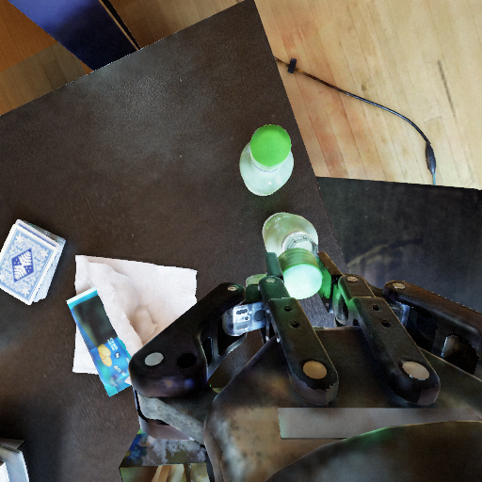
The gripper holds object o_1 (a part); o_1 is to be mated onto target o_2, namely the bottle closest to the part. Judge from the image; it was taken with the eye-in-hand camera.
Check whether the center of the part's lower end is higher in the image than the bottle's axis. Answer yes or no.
no
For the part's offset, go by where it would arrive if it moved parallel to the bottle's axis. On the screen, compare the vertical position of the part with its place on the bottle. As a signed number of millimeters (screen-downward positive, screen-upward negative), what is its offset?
+5 mm
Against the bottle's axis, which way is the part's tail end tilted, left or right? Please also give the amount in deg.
right, 3 deg
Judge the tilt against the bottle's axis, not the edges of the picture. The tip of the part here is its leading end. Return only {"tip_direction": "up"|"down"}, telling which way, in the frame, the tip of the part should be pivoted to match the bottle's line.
{"tip_direction": "down"}
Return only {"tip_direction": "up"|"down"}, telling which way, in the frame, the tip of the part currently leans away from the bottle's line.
{"tip_direction": "up"}
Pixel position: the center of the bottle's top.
[304, 253]
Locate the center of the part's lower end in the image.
[295, 265]
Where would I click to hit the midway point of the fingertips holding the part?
[294, 266]
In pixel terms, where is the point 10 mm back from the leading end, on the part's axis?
[298, 274]
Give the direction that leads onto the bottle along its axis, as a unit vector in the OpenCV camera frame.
[0.06, -0.13, 0.99]
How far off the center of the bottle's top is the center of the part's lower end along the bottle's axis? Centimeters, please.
Hard to tell when looking along the axis: probably 0.6 to 2.5 cm. A look from the side would help.
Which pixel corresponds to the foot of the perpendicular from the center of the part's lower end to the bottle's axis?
[307, 256]
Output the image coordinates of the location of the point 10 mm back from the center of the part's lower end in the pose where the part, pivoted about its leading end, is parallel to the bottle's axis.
[297, 268]
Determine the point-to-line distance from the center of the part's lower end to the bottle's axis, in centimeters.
0.9 cm
